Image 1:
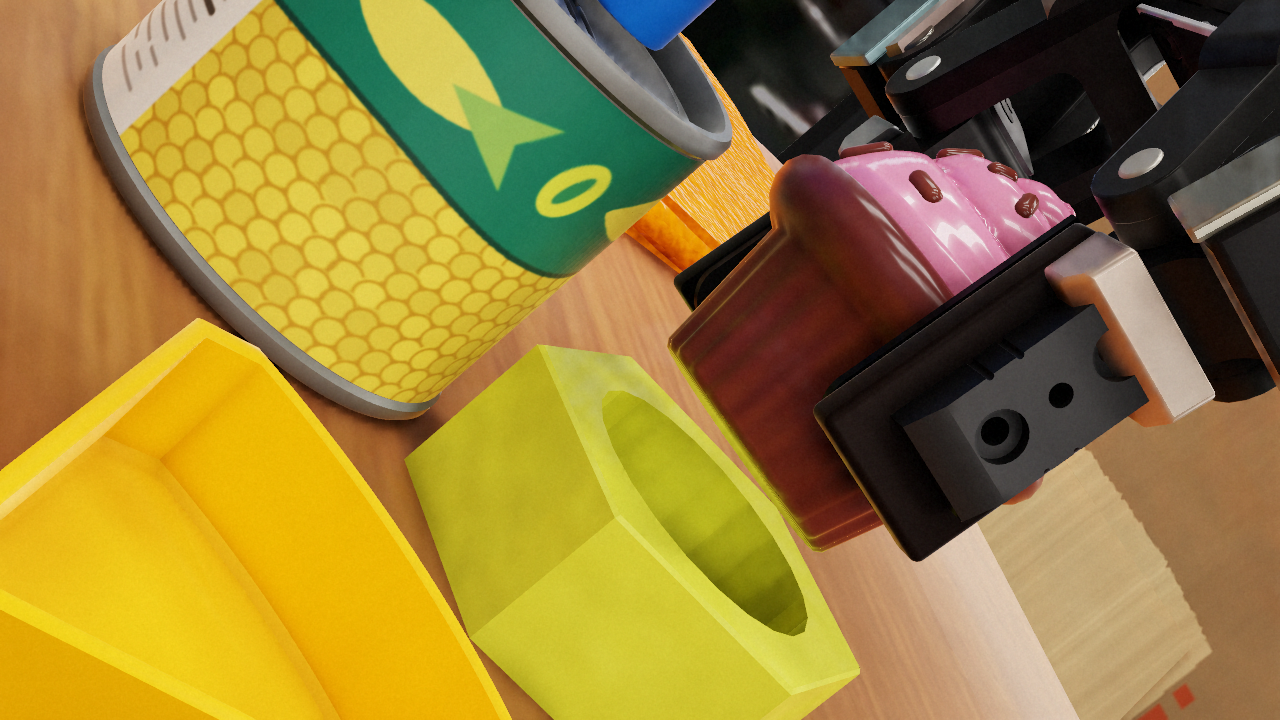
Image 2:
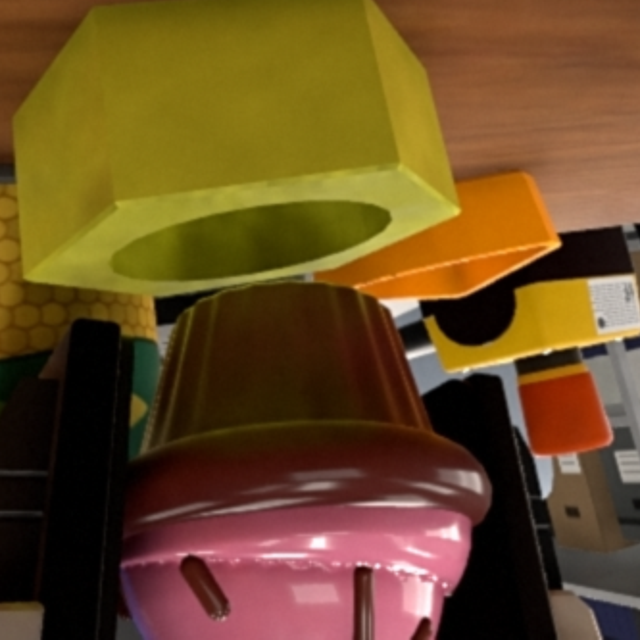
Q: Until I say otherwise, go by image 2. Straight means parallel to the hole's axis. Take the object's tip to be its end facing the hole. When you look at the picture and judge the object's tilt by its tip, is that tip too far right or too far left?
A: The tip is too far right.
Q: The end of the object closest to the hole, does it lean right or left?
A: It leans right.
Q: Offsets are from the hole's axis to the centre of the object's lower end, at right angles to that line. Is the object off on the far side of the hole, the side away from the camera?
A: Yes
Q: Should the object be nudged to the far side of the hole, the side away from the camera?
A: No
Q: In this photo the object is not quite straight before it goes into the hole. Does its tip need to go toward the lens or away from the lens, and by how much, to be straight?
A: Toward the lens, 15.7°
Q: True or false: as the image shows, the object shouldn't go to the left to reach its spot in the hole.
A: False
